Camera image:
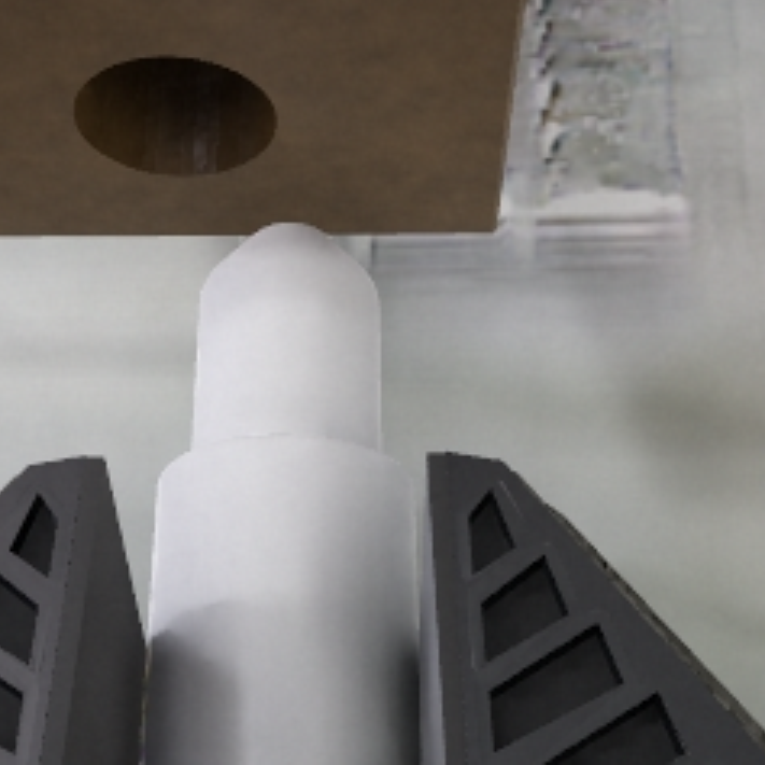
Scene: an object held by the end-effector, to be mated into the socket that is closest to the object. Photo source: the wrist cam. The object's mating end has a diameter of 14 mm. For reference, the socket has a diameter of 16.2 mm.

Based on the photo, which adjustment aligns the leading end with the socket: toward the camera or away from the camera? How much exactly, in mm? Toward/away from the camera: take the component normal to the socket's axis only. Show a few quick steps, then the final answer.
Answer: Leading end at (290, 241), socket at (175, 119)
Gap along the axis ≈ 8.2 mm
Pushed straight in, it lands at (292, 157)
Its miss has a component of 31.5 px away from the camera
Scale that way ≈ 7.1 px/mm
Offset = 31.5 / 7.1 = 4.4 mm
Final answer: 4.4 mm toward
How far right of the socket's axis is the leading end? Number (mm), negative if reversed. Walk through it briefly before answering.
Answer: Leading end at (290, 241), socket at (175, 119)
Gap along the axis ≈ 8.2 mm
Pushed straight in, it lands at (292, 157)
Its miss has a component of 118.9 px right
Scale that way ≈ 12.31 px/mm
Offset = 118.9 / 12.31 = 9.7 mm
Final answer: +9.7
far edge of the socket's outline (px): (175, 176)
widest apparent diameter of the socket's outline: 204 px
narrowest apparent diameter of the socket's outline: 119 px
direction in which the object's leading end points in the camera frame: [0.01, -0.84, 0.53]
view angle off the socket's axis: 54°
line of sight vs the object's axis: 57°
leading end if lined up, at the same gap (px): (169, 206)
